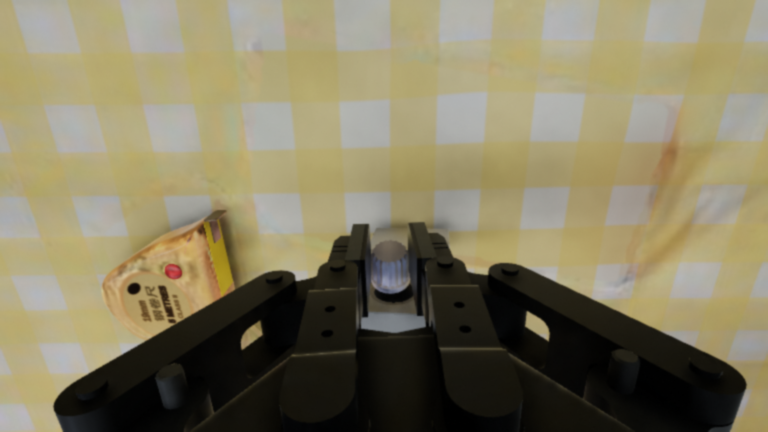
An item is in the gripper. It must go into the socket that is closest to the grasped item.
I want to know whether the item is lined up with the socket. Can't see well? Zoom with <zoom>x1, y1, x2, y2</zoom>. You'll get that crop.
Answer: <zoom>340, 240, 440, 340</zoom>
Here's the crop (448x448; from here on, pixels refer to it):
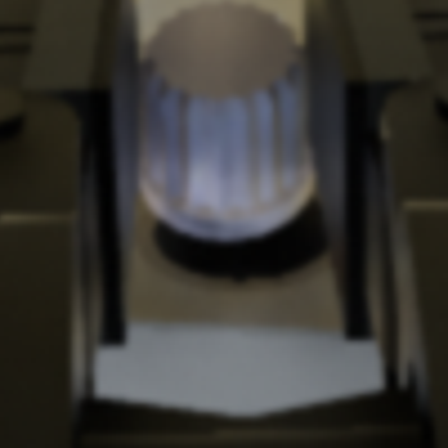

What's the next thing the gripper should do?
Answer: Swing the item's rear end 17.3 degrees away from the viewer, pivoting on its leading end. Move the item 1.5 mm to the right. Then slide it straight in.
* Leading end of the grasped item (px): [227, 173]
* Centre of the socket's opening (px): [244, 229]
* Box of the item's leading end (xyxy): [139, 111, 314, 239]
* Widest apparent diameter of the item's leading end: 175 px
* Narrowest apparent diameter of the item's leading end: 128 px
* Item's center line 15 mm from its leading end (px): [223, 59]
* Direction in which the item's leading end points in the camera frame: [0.03, 0.80, 0.60]
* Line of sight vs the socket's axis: 59.1 degrees

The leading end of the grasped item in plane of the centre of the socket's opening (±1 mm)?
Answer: No
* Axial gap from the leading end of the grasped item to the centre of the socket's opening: 6.5 mm
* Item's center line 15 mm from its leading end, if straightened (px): [221, 32]
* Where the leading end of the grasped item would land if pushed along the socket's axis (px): [229, 231]
